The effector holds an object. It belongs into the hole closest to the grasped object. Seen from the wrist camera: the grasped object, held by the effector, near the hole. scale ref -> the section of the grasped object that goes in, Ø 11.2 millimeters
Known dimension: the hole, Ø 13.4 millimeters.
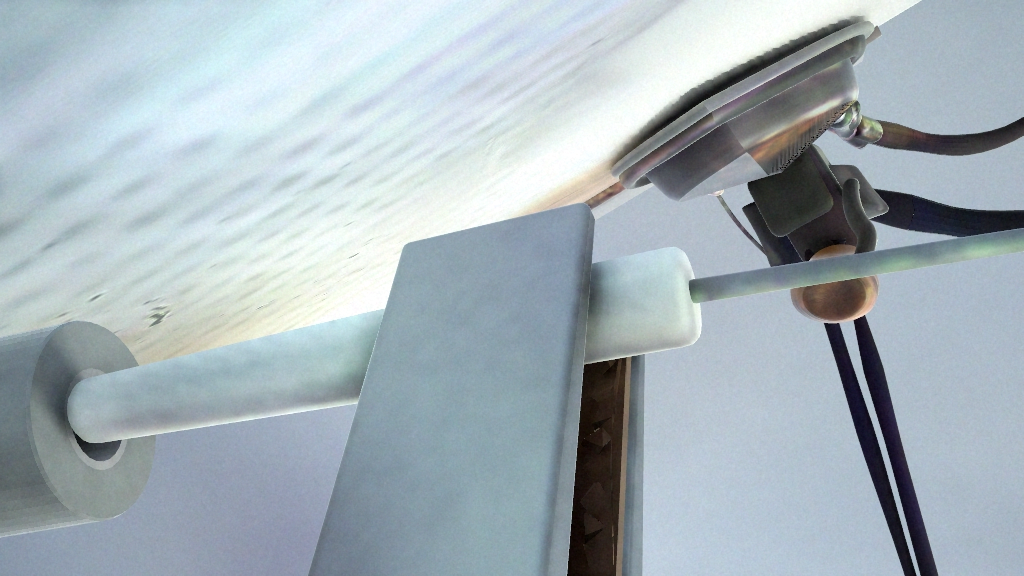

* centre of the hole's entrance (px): (97, 418)
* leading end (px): (84, 412)
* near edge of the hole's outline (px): (70, 424)
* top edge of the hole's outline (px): (90, 376)
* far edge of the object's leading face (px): (105, 408)
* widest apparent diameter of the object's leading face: 65 px
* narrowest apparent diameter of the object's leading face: 43 px
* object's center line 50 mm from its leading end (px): (372, 357)
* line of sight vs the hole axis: 54°
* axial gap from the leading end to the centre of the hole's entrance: 0.14 cm
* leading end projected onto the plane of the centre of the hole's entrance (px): (77, 413)
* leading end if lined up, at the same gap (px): (105, 417)
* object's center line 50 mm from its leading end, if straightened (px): (381, 354)
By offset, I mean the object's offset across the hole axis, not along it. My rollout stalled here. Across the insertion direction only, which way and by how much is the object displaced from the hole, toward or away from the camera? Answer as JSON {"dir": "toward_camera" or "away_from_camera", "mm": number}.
{"dir": "toward_camera", "mm": 4.8}
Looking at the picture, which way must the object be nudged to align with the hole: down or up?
Down
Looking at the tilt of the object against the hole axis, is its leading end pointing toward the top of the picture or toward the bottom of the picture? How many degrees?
0°
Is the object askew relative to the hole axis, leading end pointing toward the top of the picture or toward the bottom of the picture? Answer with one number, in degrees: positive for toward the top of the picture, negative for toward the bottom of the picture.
0
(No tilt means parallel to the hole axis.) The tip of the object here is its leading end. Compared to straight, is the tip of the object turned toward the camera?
No
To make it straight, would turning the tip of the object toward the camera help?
Yes
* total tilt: 3°
